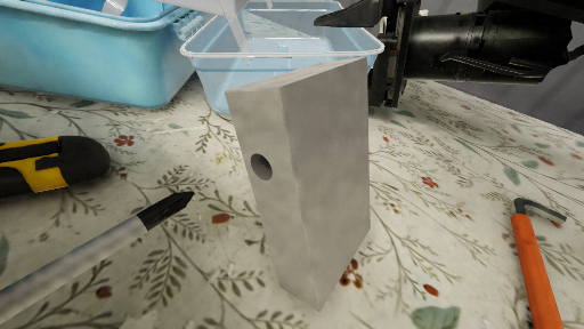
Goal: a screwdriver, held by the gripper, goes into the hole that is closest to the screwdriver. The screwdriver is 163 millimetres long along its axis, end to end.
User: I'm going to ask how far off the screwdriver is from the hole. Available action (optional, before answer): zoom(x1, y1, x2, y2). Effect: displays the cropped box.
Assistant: zoom(90, 60, 340, 310)
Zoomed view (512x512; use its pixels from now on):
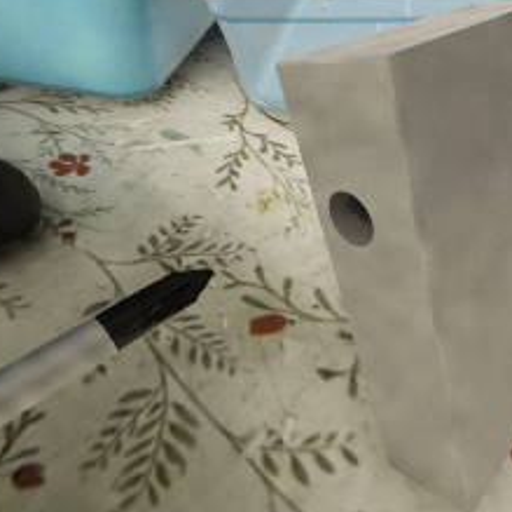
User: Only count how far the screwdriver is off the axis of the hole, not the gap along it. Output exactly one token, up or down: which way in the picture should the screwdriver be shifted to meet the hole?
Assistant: down
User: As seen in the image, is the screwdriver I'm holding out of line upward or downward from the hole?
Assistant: upward
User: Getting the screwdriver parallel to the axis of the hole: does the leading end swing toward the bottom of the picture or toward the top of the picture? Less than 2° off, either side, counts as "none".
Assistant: none
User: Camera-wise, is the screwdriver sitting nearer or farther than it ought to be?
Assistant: farther
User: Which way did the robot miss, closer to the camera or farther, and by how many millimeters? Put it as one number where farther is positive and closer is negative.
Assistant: +1.6 mm
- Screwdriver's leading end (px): (212, 271)
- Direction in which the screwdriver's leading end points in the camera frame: [0.61, -0.45, 0.66]
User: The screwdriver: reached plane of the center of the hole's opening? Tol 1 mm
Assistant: No
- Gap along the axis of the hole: 23.6 mm
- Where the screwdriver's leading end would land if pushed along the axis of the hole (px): (331, 200)
